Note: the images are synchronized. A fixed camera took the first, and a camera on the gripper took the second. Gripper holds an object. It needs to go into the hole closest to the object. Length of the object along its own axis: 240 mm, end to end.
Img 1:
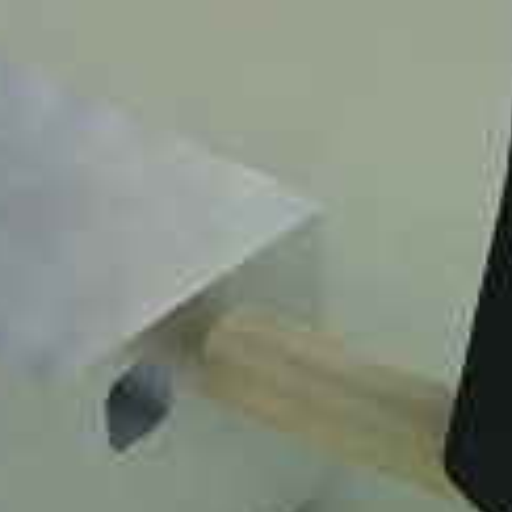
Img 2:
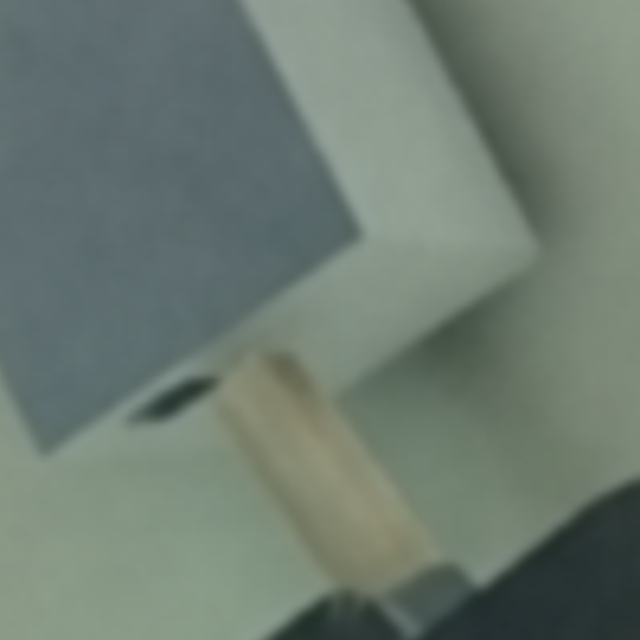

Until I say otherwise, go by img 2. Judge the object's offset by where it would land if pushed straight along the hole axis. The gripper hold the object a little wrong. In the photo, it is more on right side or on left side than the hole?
Right side
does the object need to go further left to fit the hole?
yes
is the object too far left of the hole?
no
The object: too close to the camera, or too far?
Too close
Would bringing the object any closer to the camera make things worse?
Yes
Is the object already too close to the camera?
Yes
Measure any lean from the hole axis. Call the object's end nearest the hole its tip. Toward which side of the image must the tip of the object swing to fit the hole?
Right
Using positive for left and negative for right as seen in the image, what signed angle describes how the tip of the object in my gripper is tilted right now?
8°
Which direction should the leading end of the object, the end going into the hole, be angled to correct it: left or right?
right
